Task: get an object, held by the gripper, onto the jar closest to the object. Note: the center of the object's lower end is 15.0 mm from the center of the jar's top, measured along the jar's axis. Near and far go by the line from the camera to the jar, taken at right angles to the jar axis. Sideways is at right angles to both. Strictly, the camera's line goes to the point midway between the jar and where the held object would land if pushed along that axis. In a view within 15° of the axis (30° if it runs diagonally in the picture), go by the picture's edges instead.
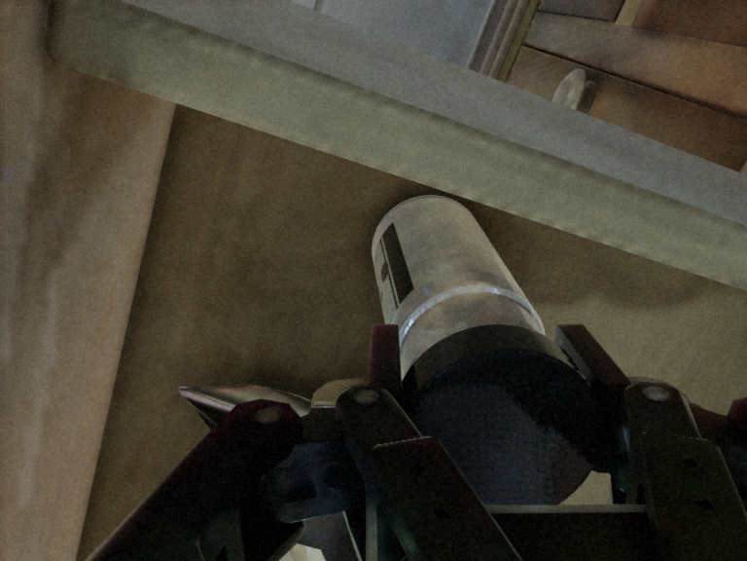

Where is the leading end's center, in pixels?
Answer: [489, 411]
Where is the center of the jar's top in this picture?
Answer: [481, 382]
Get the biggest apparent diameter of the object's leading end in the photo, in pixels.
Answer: 192 px
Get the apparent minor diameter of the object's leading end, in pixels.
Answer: 162 px
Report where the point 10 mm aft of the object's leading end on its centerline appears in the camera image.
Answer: [499, 436]
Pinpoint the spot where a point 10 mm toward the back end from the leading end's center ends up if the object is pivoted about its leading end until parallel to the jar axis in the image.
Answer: [500, 440]
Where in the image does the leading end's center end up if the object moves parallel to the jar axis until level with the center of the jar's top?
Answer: [475, 373]
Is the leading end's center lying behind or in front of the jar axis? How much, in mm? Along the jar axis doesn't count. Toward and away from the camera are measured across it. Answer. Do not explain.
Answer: In front, 3 mm
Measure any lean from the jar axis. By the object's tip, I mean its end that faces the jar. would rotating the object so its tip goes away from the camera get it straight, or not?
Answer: no
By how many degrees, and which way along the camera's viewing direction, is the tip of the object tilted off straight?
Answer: 6° away from the camera
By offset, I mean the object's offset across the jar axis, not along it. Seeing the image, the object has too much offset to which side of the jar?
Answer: The left
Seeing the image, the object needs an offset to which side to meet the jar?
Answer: The right
